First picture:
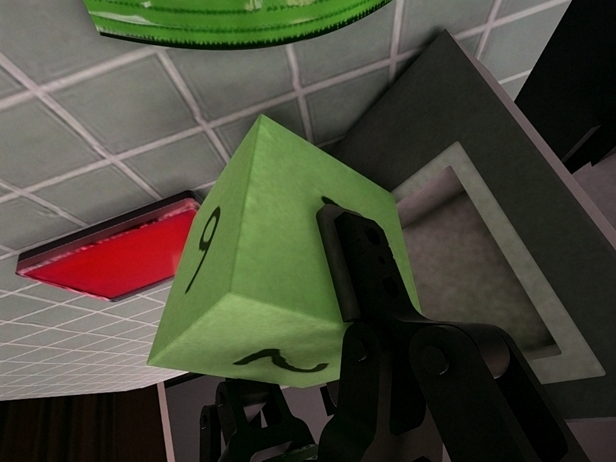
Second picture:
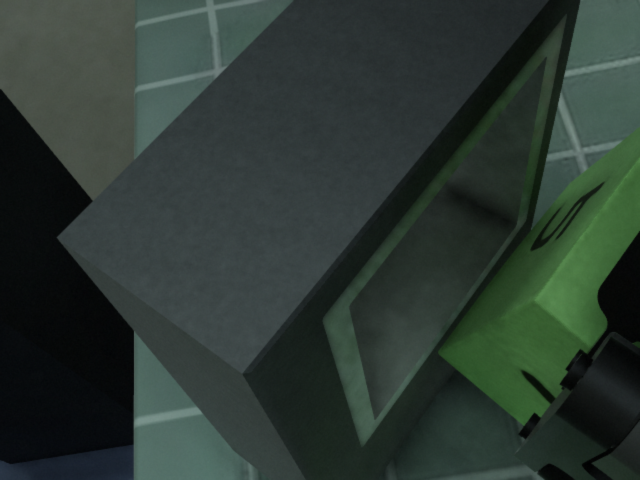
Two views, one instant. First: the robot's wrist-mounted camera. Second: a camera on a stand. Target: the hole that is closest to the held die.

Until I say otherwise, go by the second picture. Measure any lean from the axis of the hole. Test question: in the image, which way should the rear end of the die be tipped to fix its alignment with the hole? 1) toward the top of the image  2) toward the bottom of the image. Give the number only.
1
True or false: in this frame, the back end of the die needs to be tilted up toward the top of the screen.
True
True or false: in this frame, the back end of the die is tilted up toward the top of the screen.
False
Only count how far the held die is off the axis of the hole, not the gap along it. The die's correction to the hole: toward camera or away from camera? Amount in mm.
Toward camera, 16.8 mm.
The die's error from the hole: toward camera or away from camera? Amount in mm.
Away from camera, 16.8 mm.
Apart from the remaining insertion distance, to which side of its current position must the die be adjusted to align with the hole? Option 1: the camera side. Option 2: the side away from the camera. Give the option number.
1
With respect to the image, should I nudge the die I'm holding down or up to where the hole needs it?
down
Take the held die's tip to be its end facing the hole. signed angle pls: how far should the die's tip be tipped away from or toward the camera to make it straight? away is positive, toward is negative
+16°
